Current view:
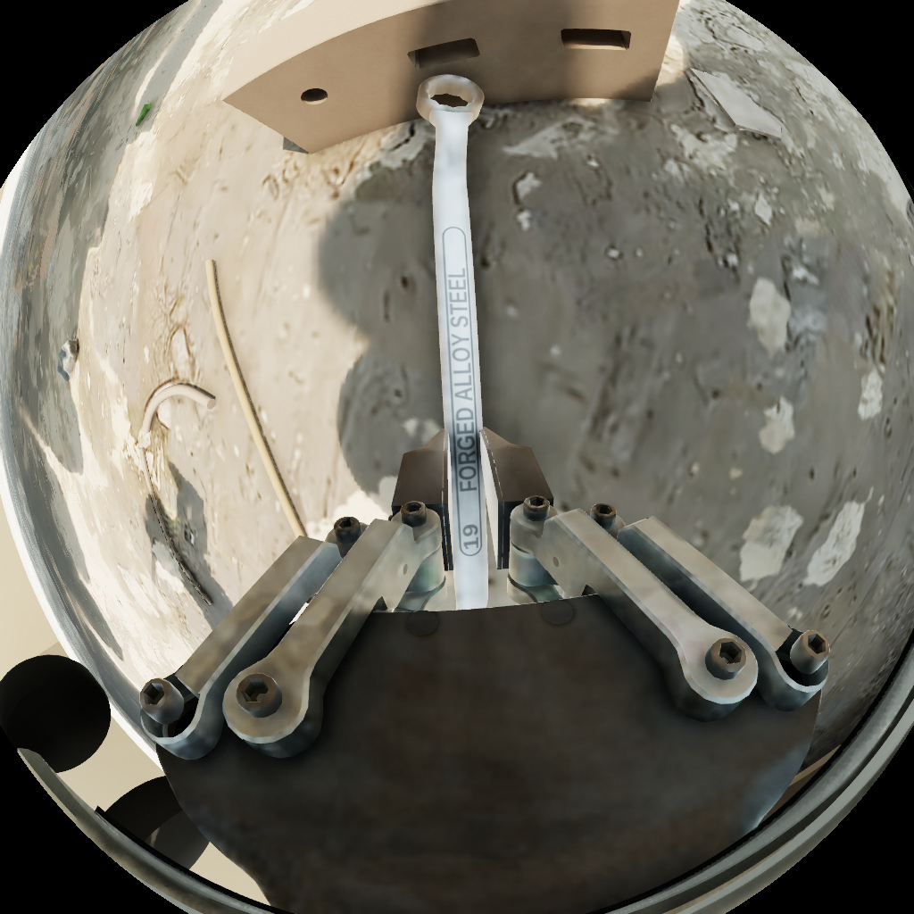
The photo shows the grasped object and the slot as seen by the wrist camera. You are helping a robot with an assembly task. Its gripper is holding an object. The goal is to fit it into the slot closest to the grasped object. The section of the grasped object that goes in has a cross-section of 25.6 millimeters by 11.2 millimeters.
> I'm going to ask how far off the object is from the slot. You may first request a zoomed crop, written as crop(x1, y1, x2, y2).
crop(310, 10, 600, 300)
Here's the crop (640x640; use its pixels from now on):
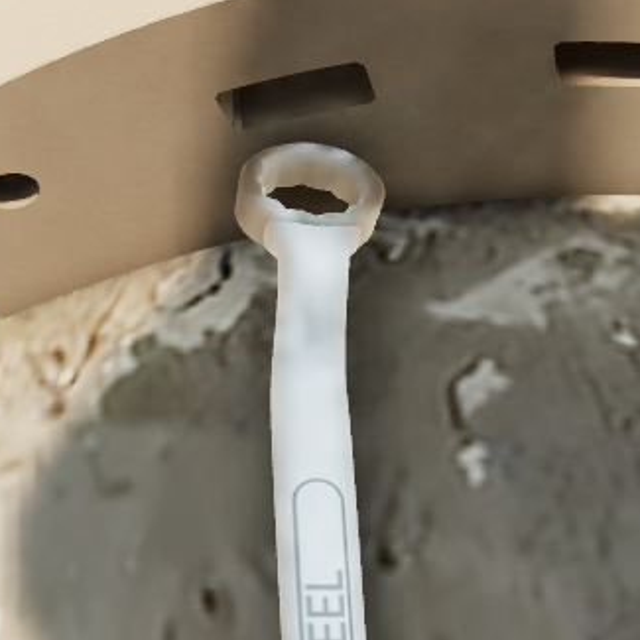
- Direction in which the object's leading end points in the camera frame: [-0.05, -0.98, -0.17]
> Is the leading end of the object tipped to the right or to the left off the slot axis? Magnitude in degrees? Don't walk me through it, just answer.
0 deg
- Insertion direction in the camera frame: [-0.06, -0.97, -0.24]
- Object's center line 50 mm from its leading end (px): (318, 344)
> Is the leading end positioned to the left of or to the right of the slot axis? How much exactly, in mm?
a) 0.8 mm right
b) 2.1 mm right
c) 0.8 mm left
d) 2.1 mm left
a
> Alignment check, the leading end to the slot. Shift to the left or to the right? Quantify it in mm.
Left, 0.8 mm
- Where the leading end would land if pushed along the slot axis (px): (304, 143)
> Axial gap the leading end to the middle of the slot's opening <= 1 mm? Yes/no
No
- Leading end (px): (306, 158)
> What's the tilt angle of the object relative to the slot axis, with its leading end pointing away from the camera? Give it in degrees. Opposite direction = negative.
4
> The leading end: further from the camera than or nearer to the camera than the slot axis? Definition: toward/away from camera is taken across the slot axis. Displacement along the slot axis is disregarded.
Further
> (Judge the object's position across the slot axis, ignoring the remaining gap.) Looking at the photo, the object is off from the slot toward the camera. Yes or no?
No
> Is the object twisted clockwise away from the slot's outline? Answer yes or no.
Yes
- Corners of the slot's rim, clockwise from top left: (211, 94), (362, 60), (377, 102), (235, 132)
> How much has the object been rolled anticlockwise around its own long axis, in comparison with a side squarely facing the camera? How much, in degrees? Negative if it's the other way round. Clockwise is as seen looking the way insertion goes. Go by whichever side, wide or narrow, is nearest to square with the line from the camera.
-12
